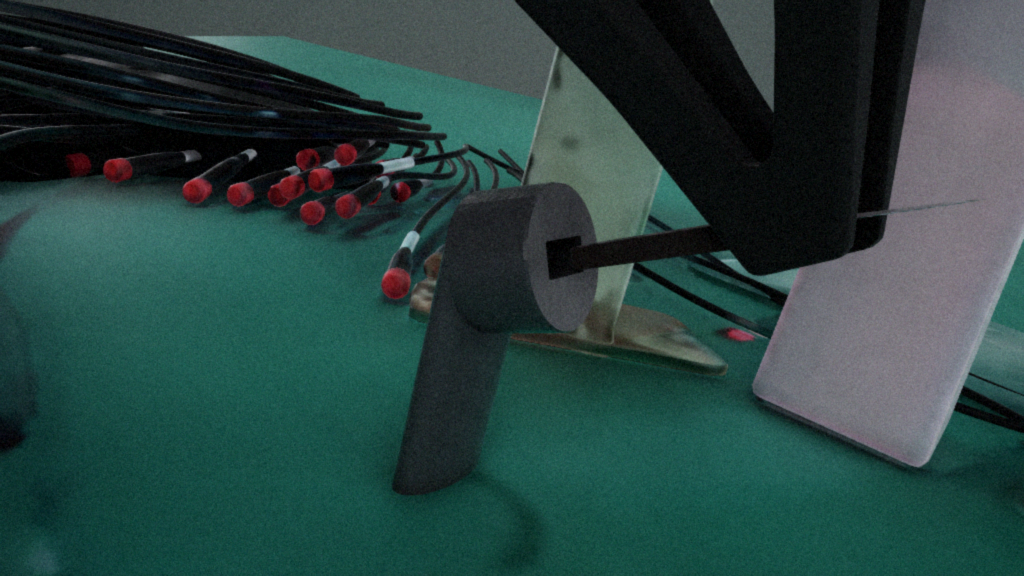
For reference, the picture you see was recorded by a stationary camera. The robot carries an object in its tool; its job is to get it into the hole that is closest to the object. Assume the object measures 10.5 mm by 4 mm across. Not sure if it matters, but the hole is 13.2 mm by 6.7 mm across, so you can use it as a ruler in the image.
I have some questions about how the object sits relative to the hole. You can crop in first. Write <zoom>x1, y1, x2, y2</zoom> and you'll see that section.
<zoom>530, 130, 780, 380</zoom>
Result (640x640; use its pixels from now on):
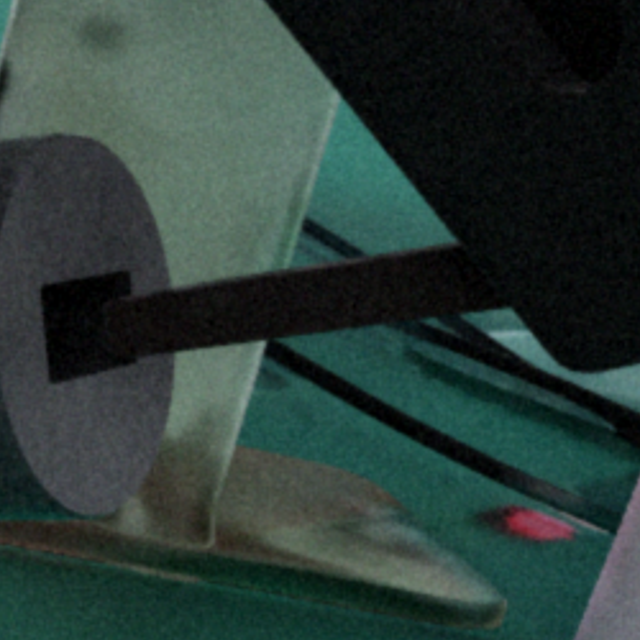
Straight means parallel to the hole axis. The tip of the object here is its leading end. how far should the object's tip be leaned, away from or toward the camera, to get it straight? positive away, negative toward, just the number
-10.9°
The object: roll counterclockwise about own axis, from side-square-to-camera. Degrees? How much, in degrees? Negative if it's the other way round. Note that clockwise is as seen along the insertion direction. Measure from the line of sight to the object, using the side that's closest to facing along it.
2.7
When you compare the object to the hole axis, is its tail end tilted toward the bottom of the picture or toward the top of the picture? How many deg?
up, 3.7°
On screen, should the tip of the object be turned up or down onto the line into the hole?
up
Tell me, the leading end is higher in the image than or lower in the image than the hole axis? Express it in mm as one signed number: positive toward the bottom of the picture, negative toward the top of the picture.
0.0
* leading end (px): (143, 322)
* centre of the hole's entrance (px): (91, 325)
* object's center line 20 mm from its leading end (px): (395, 285)
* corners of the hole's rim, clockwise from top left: (39, 285), (129, 269), (138, 362), (49, 385)
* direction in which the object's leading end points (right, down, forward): [-0.73, 0.09, 0.68]
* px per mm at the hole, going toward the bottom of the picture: 14.4
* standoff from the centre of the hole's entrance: 3.8 mm
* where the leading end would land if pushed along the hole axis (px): (94, 325)
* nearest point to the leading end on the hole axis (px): (140, 322)
